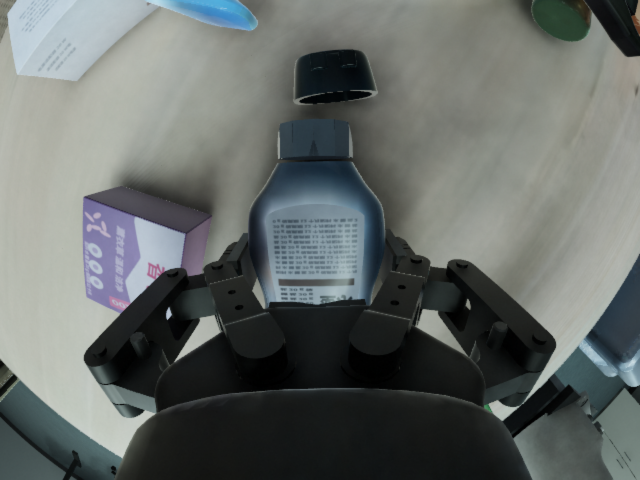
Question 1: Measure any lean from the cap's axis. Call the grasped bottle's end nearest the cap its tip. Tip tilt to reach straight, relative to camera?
7° toward the camera.
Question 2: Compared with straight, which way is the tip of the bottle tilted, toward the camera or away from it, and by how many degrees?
Away from the camera, 7°
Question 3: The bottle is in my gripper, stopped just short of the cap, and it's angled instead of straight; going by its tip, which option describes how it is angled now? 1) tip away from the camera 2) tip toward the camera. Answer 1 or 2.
1
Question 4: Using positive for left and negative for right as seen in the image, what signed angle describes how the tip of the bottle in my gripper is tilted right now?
-6°
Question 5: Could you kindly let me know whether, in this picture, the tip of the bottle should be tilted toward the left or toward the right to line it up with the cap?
The tip should be tilted toward the left.
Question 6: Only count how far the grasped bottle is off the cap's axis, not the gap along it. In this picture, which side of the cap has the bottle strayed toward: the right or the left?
It has strayed toward the left.
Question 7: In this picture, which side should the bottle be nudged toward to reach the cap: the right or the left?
It should be nudged toward the right.
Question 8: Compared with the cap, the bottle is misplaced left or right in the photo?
Left
